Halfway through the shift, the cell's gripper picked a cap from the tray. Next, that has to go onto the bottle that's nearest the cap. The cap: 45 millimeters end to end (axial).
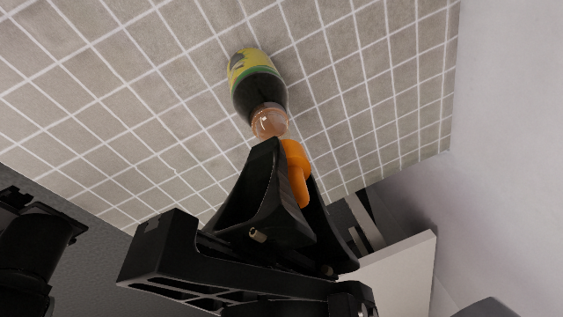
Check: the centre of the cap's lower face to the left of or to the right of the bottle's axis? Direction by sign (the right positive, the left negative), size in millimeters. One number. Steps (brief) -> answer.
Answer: Leading end at (283, 157), bottle at (271, 127)
Gap along the axis ≈ 37.8 mm
Pushed straight on, it lands at (272, 128)
Its miss has a component of 0.4 px to the right
Scale that way ≈ 1.22 px/mm
Offset = 0.4 / 1.22 = 0.3 mm
Answer: 0.3
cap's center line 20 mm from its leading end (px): (290, 176)
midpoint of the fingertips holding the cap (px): (283, 158)
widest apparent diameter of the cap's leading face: 45 px
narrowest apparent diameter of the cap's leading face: 34 px
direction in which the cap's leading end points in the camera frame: [-0.24, -0.62, 0.75]
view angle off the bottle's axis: 33°
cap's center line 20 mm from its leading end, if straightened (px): (290, 176)
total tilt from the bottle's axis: 1°
